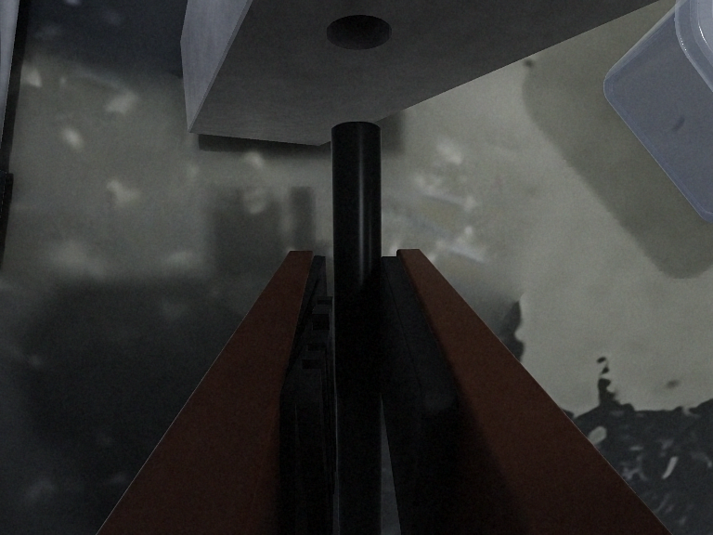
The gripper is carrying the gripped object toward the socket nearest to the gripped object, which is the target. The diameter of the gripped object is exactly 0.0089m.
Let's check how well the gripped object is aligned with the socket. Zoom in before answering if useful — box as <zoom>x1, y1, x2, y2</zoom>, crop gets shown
<zoom>140, 0, 570, 430</zoom>
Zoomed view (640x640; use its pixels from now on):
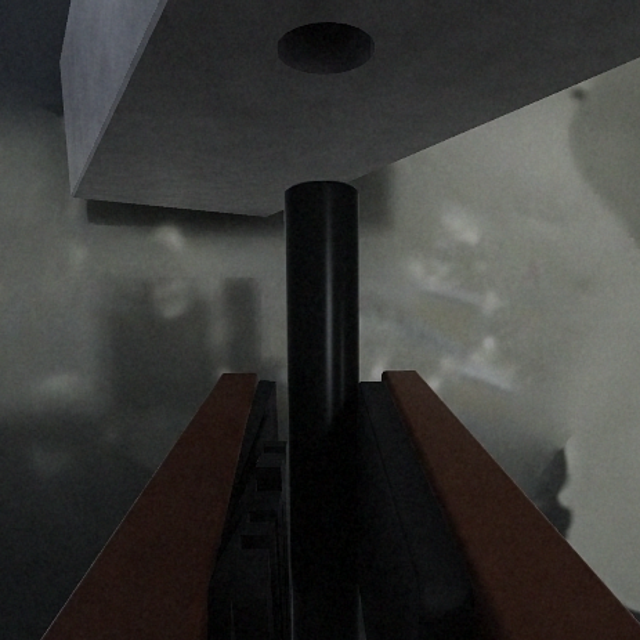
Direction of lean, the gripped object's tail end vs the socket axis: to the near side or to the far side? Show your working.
If it were straight, the gripped object would be seen about 76° from end-on
It's seen about 75° from end-on
Its tail end leans 76 - 75 = 1° to the near side, so its leading end points to the far side
Answer: Near side
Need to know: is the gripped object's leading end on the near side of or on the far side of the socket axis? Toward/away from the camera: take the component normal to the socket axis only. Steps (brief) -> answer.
Leading end at [321, 189], socket at [325, 50]
Gap along the axis ≈ 12.4 mm
Pushed straight in, it lands at [319, 77]
Its miss has a component of 26.5 px to the far side
Scale that way ≈ 4.49 px/mm
Offset = 26.5 / 4.49 = 5.9 mm
Answer: Far side
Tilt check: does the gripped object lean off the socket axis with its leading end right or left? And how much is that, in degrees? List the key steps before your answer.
Leading end at [321, 189]
50 mm back along its center line: [325, 586]
If it were straight, that would be at [326, 581]
The difference has a component of 1.1 px left
At about 7.54 px/mm, that's 1.1 / 7.54 = 0.1 mm
Its tail end leans asin(0.1 / 50) = 0° that way
Answer: 0°
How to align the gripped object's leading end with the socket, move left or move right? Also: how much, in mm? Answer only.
0.7 mm right
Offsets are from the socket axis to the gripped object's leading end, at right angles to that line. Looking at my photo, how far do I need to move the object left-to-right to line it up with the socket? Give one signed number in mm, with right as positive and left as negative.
+0.7 mm
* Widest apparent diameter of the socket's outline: 99 px
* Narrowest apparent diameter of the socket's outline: 52 px
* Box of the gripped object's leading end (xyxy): [283, 178, 358, 199]
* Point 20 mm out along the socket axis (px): [327, 248]
